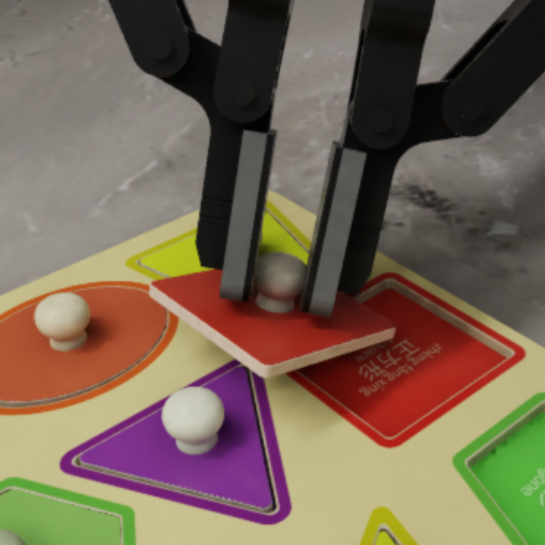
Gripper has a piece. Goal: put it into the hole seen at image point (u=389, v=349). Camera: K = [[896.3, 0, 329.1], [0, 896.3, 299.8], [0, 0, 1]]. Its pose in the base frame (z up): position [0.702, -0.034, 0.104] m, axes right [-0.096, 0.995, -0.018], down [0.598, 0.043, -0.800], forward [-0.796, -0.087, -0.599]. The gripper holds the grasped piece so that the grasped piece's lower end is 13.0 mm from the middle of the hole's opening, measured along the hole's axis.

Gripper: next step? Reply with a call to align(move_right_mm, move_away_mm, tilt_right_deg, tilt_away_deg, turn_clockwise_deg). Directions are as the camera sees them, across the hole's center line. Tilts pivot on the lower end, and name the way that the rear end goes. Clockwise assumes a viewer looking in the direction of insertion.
align(28.0, 2.4, -12, -12, 2)
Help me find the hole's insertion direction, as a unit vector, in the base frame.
[0.00, 0.00, -1.00]
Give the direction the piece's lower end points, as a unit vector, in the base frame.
[0.22, -0.19, -0.96]
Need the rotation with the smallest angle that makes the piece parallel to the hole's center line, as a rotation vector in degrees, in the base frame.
[11, 13, 0]
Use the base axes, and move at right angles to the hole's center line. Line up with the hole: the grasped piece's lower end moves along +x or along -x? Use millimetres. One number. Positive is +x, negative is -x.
-5
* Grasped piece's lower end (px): (272, 316)
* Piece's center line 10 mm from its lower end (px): (279, 278)
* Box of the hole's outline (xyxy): [265, 277, 515, 440]
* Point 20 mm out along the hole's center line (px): (391, 283)
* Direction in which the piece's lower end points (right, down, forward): [-0.19, 0.89, 0.42]
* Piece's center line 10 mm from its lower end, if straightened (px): (270, 281)
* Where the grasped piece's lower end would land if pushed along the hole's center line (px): (275, 358)
